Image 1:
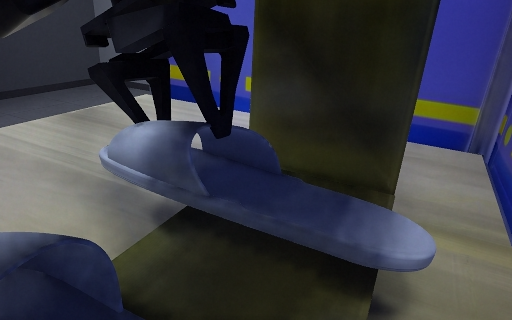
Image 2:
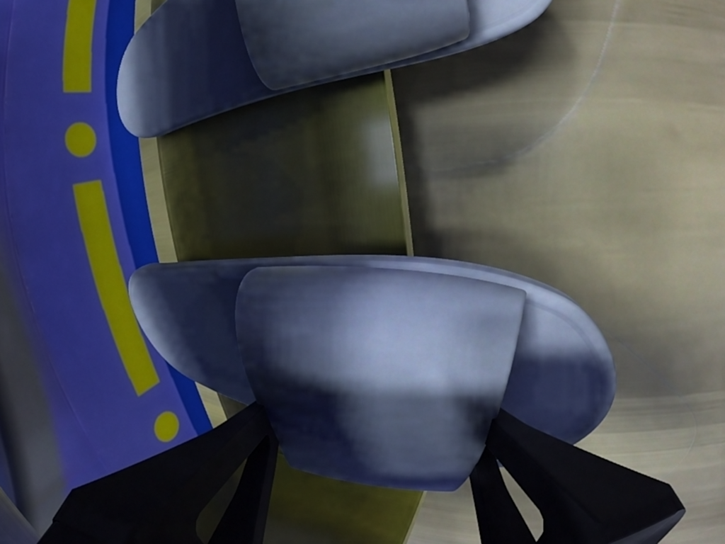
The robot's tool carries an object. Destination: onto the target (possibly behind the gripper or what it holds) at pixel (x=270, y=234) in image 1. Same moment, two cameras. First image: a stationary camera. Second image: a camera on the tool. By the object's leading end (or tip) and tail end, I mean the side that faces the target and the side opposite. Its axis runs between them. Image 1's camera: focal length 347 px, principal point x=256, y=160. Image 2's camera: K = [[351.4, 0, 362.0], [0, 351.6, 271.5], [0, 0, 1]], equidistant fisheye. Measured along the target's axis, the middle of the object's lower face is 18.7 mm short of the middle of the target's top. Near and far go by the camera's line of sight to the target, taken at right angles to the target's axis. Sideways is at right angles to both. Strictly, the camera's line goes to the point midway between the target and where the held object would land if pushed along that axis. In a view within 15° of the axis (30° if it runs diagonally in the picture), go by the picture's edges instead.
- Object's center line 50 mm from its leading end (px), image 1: x=255, y=131
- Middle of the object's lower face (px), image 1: x=244, y=196
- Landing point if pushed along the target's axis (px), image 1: x=243, y=217
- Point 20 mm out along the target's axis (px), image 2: x=252, y=329
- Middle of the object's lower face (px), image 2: x=302, y=352

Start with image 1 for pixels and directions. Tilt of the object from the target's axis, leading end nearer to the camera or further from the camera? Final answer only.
Nearer

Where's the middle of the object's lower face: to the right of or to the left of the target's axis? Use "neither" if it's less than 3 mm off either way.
Left
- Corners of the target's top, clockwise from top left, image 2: x=156, y=140, x=382, y=59, x=425, y=487, x=234, y=438

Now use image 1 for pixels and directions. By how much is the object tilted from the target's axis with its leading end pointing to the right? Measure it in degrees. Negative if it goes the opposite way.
-6

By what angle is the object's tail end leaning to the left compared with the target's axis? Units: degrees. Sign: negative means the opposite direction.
-6
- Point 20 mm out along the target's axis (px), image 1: x=272, y=210
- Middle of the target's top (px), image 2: x=275, y=313
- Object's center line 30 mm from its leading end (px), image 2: x=267, y=396

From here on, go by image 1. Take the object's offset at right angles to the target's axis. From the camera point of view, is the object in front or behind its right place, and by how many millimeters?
Behind, 20 mm

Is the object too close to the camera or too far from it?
Too far
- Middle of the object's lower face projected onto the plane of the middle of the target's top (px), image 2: x=321, y=334

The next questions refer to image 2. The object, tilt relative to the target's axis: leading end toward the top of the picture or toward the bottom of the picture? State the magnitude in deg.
Up, 8°

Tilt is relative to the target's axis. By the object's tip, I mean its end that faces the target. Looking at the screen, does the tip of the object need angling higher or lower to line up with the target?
Lower
